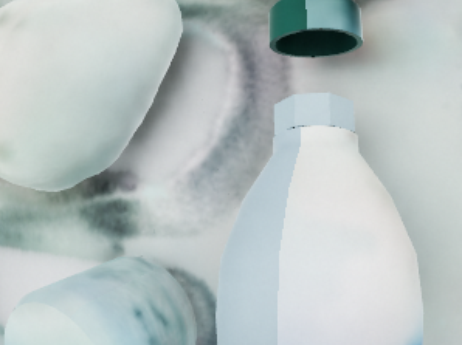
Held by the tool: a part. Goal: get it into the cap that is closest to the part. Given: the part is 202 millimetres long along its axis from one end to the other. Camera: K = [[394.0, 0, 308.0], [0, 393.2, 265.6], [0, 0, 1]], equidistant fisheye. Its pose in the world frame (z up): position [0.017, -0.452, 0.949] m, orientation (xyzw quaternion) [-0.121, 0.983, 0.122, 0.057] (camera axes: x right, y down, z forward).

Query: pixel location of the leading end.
(314, 108)
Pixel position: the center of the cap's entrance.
(316, 44)
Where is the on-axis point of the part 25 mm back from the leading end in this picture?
(316, 176)
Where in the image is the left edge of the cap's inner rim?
(274, 46)
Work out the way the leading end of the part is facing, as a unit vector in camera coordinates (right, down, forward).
[-0.02, -1.00, -0.02]
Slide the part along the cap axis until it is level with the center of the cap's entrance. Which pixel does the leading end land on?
(311, 42)
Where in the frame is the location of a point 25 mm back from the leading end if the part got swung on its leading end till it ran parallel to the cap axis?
(317, 178)
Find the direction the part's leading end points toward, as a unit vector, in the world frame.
[0.27, -0.94, -0.20]
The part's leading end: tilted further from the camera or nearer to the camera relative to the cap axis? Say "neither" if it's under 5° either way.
further
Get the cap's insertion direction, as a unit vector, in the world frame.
[0.27, -0.96, 0.00]
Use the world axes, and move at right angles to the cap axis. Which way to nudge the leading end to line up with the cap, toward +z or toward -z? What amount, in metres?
0.003 m -z
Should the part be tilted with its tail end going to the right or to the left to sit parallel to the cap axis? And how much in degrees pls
1° right
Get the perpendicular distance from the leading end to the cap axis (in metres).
0.003
